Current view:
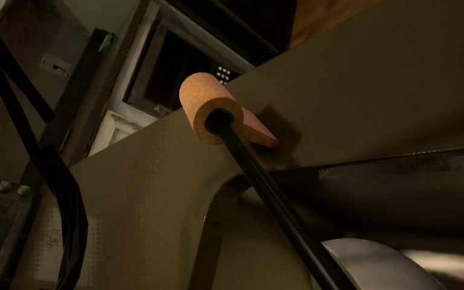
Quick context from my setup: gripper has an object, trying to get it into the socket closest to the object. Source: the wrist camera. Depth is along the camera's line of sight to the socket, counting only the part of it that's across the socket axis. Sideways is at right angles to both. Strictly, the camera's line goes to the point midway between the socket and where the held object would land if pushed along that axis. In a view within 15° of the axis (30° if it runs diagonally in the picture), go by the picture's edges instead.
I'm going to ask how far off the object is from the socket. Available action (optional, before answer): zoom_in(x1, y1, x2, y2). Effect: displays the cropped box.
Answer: zoom_in(170, 80, 270, 180)
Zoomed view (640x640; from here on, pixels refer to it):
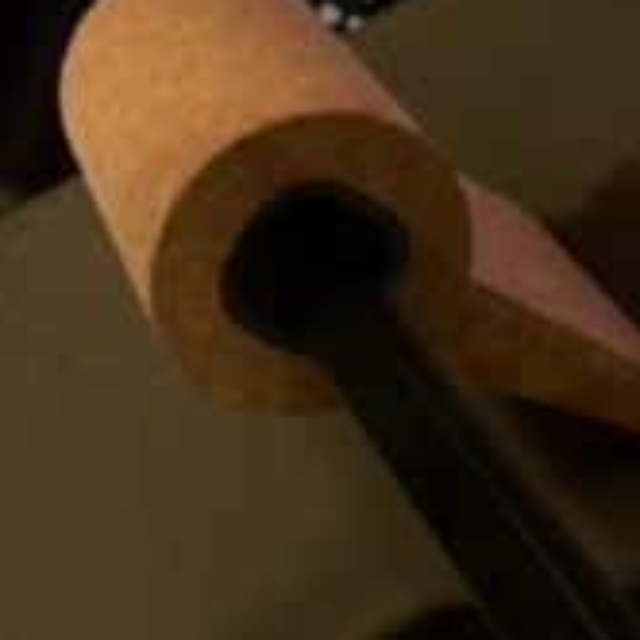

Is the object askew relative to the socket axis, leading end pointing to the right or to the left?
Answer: left

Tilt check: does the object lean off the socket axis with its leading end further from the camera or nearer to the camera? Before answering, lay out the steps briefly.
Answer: If it were straight, the object would be seen about 33° from end-on
It's seen about 35° from end-on
Its rear end leans 35 - 33 = 2° further from the camera, so its leading end points nearer to the camera
=> nearer

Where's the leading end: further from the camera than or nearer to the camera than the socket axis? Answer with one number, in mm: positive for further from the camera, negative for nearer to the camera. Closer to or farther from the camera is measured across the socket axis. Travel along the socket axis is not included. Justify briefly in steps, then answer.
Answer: Leading end at (346, 320), socket at (316, 270)
Gap along the axis ≈ 3.4 mm
Pushed straight in, it lands at (335, 301)
Its miss has a component of 36.5 px further from the camera
Scale that way ≈ 10.12 px/mm
Offset = 36.5 / 10.12 = 3.6 mm
=> 3.6
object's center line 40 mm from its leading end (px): (551, 603)
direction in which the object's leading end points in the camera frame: [-0.36, -0.51, 0.78]
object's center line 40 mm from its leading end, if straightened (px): (527, 598)
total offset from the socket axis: 3.6 mm
